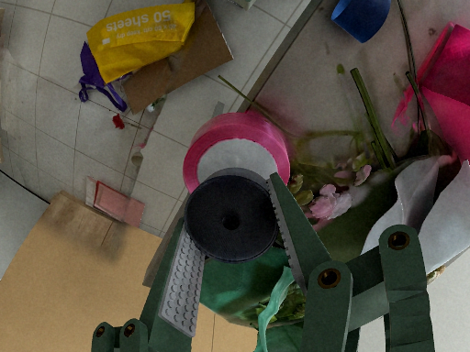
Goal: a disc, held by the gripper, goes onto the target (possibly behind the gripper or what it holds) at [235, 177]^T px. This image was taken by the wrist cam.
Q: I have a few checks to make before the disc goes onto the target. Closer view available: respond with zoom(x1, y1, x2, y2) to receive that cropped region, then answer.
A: zoom(140, 110, 320, 290)
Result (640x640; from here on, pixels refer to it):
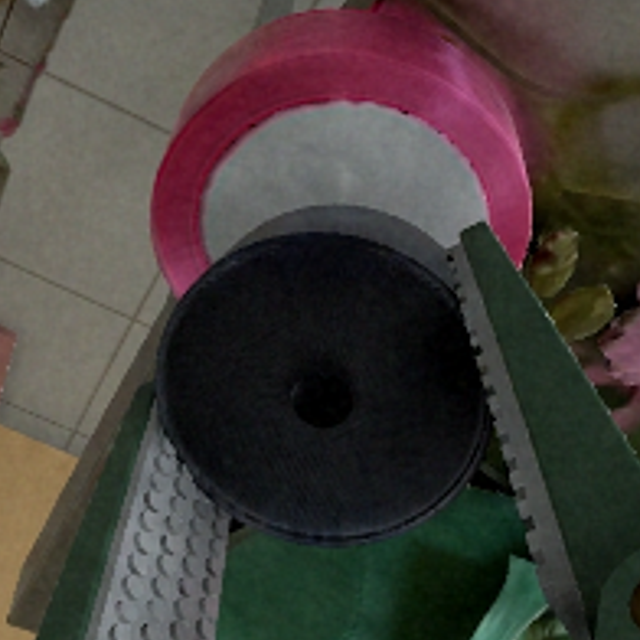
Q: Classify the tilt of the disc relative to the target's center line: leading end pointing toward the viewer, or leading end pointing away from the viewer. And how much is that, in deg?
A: 24 degrees away
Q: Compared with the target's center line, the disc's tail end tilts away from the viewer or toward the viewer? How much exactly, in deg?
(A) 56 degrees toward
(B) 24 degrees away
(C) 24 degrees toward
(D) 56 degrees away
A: C
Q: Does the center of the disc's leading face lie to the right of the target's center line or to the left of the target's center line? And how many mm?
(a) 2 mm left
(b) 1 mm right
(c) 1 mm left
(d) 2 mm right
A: b
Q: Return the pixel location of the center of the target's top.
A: (337,240)
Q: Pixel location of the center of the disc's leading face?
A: (338,349)
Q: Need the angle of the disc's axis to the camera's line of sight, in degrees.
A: 21
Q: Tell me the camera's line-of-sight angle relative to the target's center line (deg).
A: 37
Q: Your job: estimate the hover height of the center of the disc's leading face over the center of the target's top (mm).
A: 31
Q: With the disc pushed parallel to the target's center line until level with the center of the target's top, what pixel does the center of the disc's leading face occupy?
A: (342,241)
